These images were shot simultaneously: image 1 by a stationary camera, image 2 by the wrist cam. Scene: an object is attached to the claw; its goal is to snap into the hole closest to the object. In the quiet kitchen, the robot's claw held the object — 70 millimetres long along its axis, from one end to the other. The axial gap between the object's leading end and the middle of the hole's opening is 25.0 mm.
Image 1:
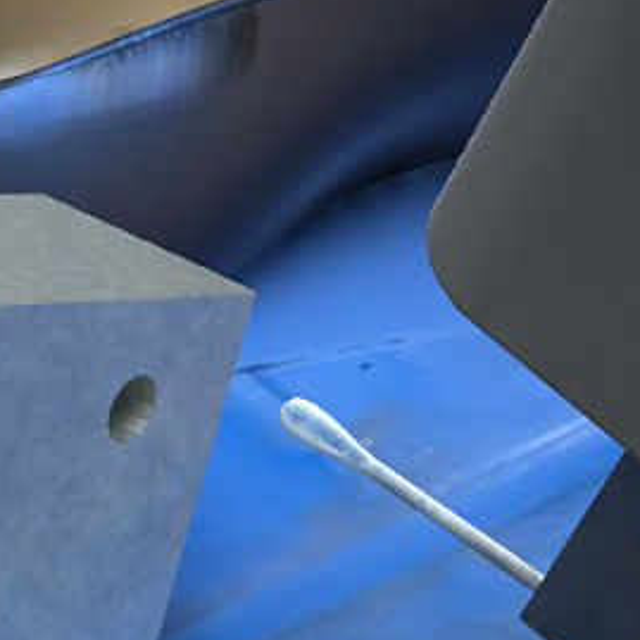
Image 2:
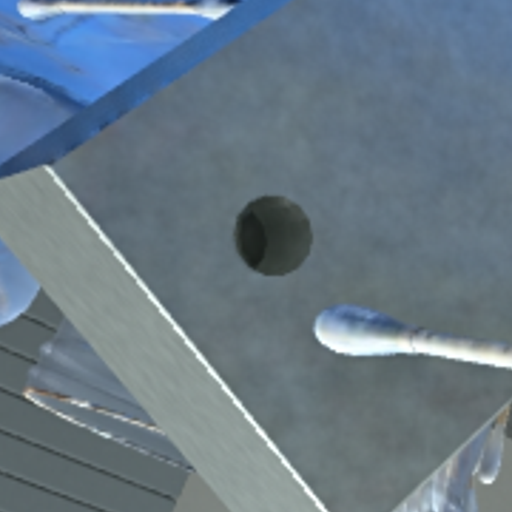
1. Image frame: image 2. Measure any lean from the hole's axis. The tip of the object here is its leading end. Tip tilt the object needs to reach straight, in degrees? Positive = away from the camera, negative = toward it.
+9°
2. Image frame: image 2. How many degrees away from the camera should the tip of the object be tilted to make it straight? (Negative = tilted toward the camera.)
9°
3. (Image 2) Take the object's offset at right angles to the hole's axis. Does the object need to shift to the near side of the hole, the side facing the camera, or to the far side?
far
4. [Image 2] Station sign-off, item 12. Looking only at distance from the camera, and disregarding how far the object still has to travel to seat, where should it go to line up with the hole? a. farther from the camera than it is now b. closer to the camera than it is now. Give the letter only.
a
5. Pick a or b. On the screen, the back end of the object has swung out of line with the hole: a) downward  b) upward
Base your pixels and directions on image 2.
a
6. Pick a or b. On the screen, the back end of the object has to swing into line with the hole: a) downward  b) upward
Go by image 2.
b
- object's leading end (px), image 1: (286, 408)
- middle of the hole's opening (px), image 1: (132, 409)
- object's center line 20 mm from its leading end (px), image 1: (396, 484)
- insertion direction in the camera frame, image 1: [-0.74, -0.38, 0.56]
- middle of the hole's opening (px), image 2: (274, 235)
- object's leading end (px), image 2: (325, 324)
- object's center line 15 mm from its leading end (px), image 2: (421, 341)
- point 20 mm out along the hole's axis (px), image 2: (352, 226)
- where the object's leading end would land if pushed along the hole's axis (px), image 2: (229, 324)
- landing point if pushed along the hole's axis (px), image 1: (130, 333)
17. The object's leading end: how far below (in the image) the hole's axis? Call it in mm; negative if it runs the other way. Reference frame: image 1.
-8.2
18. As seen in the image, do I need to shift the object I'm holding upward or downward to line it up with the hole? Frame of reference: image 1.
downward
